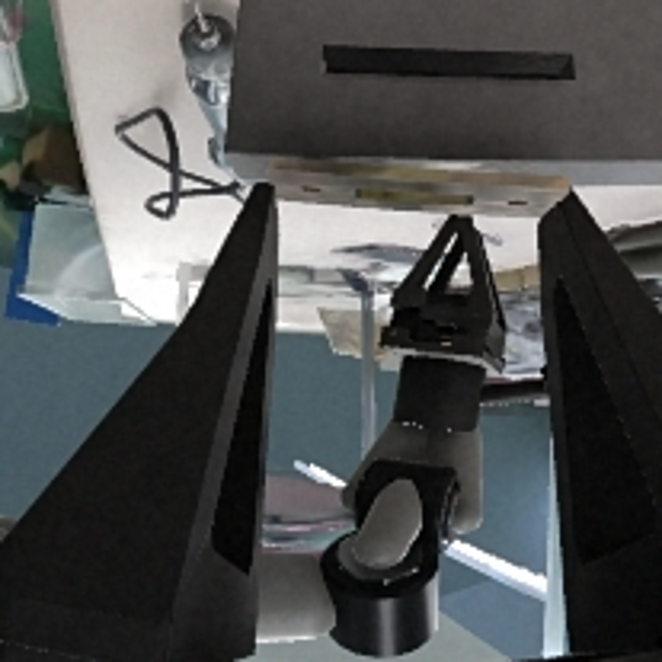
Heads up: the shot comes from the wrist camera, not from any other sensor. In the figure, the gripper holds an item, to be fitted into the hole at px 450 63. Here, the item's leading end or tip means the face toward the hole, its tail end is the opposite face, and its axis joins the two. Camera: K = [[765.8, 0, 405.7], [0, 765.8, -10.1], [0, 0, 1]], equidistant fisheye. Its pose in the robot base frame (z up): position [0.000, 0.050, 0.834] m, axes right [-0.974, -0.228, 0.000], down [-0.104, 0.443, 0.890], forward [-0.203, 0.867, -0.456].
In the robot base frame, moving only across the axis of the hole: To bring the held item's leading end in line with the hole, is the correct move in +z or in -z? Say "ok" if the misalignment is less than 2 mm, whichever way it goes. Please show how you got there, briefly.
Move right ≈ -2.0 mm, along [-0.93, -0.15, 0.33]
Move away from the camera ≈ 30.7 mm, along [-0.33, -0.05, -0.94]
z: -2.0 × 0.33 + 30.7 × -0.94 = -29.5 mm
=> -z
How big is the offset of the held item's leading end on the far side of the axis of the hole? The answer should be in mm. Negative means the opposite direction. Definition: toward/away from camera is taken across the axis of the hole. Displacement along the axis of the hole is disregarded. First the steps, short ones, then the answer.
Leading end at (411, 206), hole at (450, 63)
Gap along the axis ≈ 7.2 mm
Pushed straight in, it lands at (408, 213)
Its miss has a component of 156.3 px toward the camera
Scale that way ≈ 5.1 px/mm
Offset = 156.3 / 5.1 = 30.6 mm
=> -30.6
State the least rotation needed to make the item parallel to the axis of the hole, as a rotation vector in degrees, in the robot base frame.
[-2, 0, -1]
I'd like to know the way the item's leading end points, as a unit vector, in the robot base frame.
[-0.18, 0.98, 0.04]
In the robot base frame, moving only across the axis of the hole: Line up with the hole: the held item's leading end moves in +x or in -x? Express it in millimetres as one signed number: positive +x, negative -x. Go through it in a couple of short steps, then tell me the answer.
Move right ≈ -2.0 mm, along [-0.93, -0.15, 0.33]
Move away from the camera ≈ 30.7 mm, along [-0.33, -0.05, -0.94]
x: -2.0 × -0.93 + 30.7 × -0.33 = -8.3 mm
=> -8.3
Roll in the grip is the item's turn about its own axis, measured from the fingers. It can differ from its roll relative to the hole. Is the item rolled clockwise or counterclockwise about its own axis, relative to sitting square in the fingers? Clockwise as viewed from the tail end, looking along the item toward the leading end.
clockwise
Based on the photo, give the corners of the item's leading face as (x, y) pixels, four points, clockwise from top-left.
(278, 189), (542, 207), (542, 218), (277, 200)
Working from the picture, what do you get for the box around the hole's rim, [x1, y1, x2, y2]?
[321, 44, 575, 80]
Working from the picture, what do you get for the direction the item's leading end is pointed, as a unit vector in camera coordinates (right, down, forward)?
[-0.05, 0.49, 0.87]
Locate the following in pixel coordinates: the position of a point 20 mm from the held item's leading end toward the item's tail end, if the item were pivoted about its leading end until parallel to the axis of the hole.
(421, 180)
